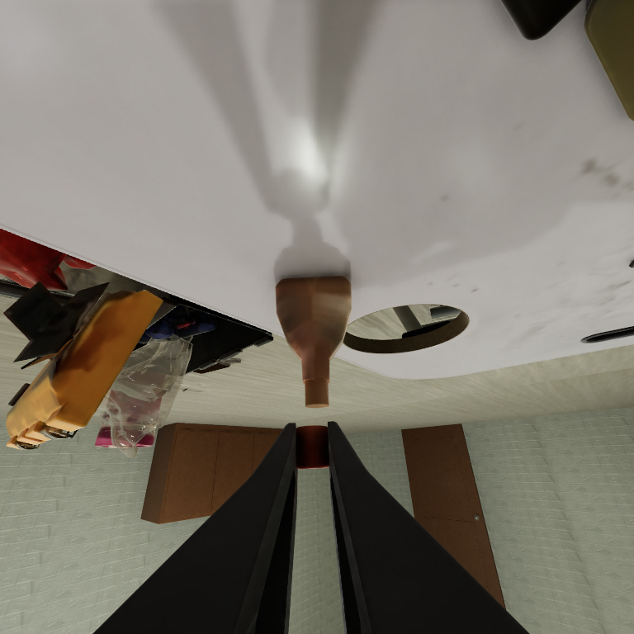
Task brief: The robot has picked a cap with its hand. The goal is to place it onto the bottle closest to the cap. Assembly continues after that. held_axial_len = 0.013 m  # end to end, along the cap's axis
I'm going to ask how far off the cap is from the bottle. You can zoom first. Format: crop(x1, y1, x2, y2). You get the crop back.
crop(230, 380, 340, 490)
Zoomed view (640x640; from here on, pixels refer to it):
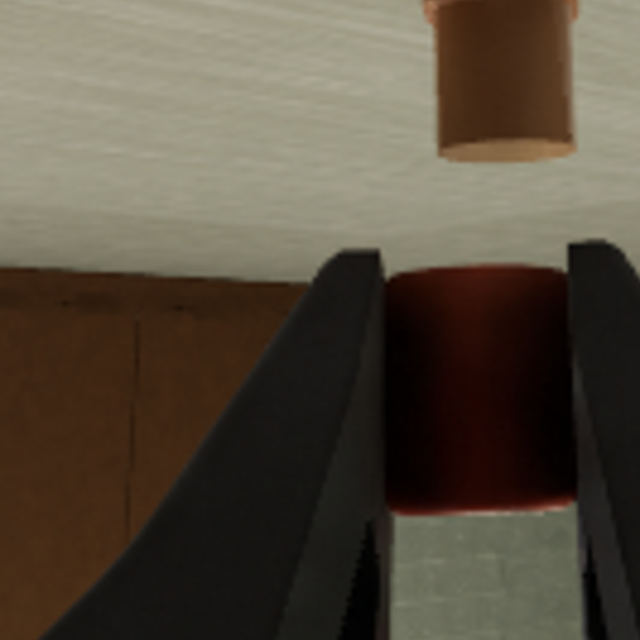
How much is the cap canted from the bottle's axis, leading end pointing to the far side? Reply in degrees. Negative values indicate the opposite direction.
0
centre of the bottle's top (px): (506, 152)
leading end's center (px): (475, 273)
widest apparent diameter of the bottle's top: 141 px
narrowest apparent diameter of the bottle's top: 23 px
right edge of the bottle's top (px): (578, 149)
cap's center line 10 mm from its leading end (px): (480, 449)
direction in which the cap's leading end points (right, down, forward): [-0.04, -0.89, 0.45]
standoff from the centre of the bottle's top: 7.6 mm
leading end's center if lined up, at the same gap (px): (510, 275)
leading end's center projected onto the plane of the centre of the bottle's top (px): (472, 149)
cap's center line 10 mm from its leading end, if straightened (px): (480, 449)
